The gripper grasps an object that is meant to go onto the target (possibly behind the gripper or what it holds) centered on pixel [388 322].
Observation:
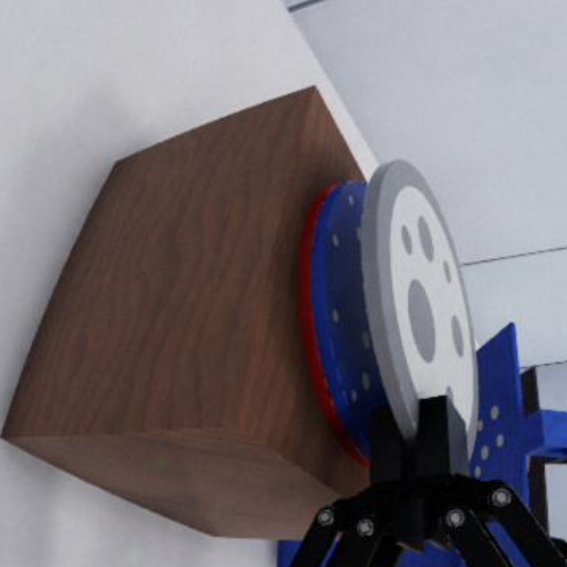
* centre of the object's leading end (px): [426, 317]
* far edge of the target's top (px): [424, 316]
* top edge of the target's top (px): [366, 182]
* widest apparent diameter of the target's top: 289 px
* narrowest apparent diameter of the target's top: 95 px
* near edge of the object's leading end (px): [368, 326]
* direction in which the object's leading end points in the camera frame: [-0.93, 0.17, 0.32]
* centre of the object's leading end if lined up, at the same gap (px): [435, 315]
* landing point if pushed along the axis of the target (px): [377, 325]
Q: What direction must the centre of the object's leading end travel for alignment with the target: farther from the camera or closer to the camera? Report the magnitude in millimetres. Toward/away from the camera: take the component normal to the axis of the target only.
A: 11.3 mm farther
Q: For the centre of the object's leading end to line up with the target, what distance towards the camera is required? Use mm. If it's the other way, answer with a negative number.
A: -11.3
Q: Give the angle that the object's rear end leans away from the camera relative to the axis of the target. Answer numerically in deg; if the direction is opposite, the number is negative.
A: -1
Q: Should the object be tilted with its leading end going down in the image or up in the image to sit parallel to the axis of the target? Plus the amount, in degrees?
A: 1° up
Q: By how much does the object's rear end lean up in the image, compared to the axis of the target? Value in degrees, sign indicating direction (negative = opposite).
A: 1
